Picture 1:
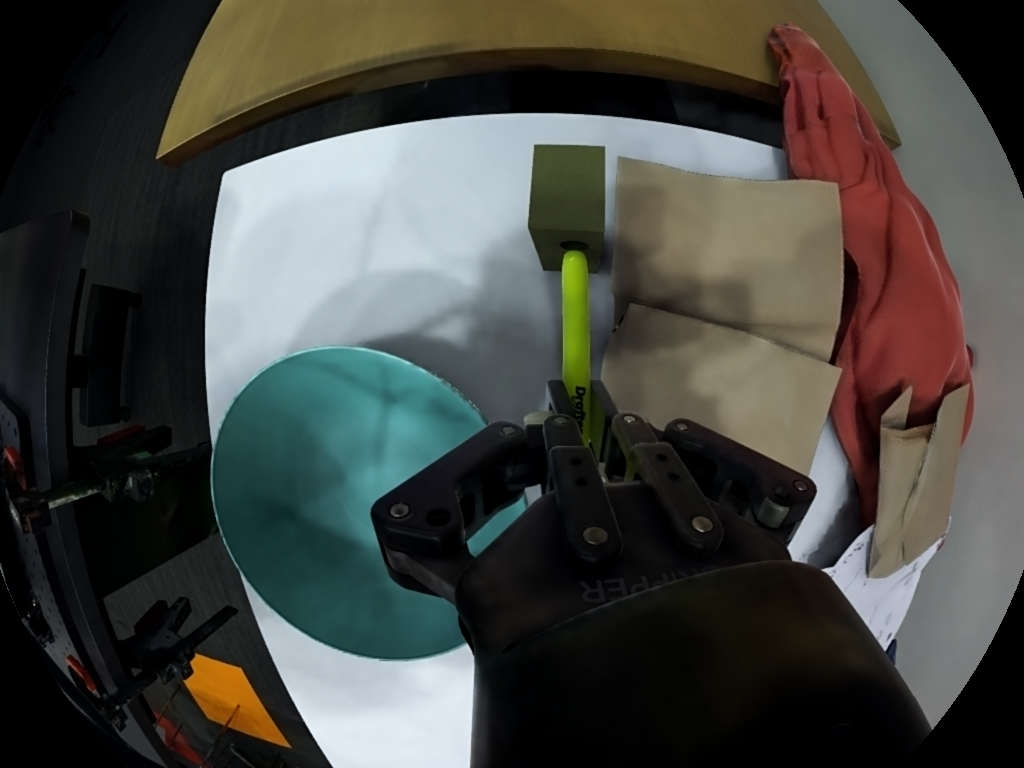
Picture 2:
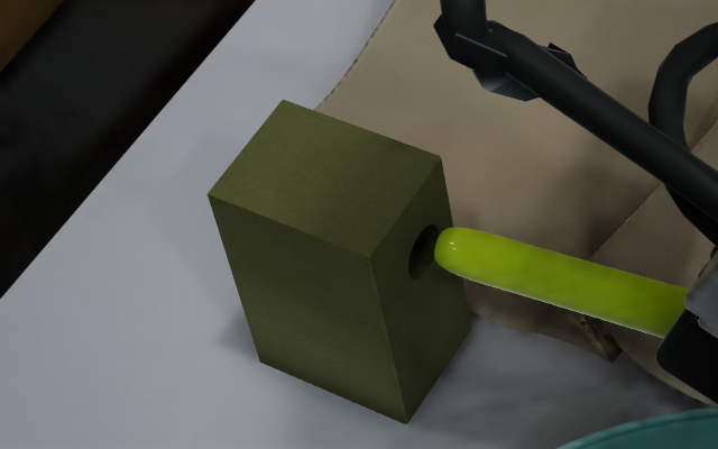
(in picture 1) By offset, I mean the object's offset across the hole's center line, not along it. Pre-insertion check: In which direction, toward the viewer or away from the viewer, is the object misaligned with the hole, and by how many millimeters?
Toward the viewer, 4.8 mm
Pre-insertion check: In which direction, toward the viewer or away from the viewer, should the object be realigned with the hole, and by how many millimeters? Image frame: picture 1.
Away from the viewer, 4.8 mm
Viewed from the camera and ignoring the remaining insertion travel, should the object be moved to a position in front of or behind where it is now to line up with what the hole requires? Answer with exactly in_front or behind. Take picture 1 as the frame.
behind
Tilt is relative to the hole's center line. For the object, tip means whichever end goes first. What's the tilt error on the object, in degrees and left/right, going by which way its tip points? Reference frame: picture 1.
5° left
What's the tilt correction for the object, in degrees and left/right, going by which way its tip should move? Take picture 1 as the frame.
5° right
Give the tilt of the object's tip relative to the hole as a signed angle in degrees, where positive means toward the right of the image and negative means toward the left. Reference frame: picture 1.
-5°
